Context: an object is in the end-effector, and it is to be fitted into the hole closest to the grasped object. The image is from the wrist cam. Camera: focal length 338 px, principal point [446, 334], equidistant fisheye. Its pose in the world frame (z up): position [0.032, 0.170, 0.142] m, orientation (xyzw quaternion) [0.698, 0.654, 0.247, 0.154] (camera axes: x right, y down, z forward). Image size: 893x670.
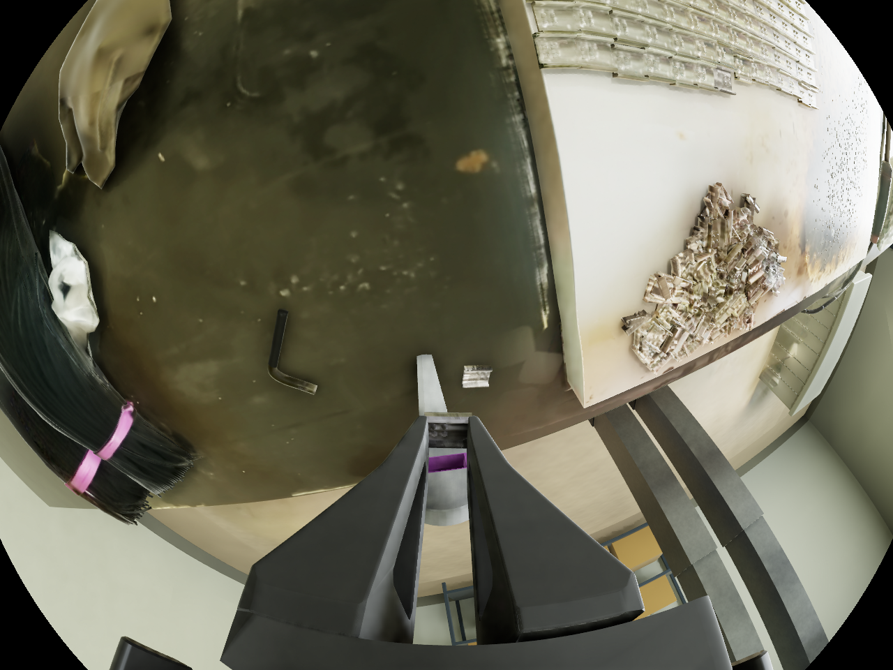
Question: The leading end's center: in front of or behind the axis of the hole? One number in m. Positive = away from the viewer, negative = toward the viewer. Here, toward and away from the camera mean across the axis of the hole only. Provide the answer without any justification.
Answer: -0.0009
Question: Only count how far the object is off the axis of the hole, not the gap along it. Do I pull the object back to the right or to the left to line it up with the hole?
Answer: left
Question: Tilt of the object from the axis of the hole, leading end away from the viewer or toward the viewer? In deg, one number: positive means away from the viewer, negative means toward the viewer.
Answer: -6
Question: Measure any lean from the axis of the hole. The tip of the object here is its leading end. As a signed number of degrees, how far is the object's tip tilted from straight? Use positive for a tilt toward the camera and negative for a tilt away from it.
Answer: +6°
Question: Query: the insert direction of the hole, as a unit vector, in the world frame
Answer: [1.00, 0.00, 0.00]
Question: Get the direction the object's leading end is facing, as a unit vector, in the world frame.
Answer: [0.99, -0.03, 0.11]
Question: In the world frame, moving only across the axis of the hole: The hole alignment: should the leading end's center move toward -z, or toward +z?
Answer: -z
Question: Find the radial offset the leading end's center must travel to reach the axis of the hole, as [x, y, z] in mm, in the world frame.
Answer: [0.0, -2.4, -1.2]
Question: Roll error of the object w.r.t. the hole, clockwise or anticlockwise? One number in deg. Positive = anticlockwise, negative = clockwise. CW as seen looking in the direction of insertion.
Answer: -10
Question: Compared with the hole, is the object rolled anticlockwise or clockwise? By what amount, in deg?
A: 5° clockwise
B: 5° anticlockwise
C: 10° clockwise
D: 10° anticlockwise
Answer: C
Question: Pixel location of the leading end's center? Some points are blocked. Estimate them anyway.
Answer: [448, 445]
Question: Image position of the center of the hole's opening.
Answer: [441, 463]
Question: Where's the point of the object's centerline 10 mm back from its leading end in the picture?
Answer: [447, 423]
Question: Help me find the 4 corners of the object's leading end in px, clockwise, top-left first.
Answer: [426, 440], [470, 441], [470, 449], [425, 449]
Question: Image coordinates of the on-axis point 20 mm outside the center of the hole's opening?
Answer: [439, 428]
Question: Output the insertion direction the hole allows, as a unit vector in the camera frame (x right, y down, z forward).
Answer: [0.02, 0.84, 0.55]
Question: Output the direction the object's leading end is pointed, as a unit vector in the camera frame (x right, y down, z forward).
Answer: [0.01, 0.89, 0.45]
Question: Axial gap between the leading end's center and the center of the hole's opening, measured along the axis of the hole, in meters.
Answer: 0.0119 m
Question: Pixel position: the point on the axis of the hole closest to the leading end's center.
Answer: [440, 443]
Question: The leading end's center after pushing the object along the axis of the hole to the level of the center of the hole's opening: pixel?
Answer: [448, 465]
